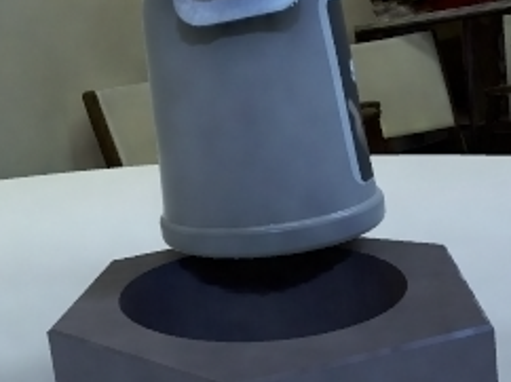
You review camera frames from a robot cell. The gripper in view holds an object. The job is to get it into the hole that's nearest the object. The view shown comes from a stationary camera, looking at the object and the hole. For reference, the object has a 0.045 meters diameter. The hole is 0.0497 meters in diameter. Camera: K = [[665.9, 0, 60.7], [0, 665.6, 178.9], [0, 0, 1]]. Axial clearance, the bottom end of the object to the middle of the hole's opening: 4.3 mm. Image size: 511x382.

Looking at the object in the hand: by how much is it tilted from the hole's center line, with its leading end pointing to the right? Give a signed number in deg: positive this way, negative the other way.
2
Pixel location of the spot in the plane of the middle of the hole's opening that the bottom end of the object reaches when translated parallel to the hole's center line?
(271, 246)
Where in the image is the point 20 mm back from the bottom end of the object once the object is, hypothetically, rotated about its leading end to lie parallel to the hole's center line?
(258, 134)
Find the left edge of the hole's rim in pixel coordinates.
(120, 293)
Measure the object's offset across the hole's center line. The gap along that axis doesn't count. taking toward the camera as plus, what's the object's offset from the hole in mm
-22.9 mm
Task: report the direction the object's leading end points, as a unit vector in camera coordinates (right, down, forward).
[0.19, 0.97, 0.14]
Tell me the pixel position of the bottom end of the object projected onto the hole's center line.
(251, 261)
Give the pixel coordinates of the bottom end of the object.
(269, 227)
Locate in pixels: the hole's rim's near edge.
(258, 341)
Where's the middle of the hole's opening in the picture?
(254, 284)
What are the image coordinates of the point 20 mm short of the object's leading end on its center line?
(255, 134)
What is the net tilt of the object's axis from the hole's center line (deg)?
2 degrees
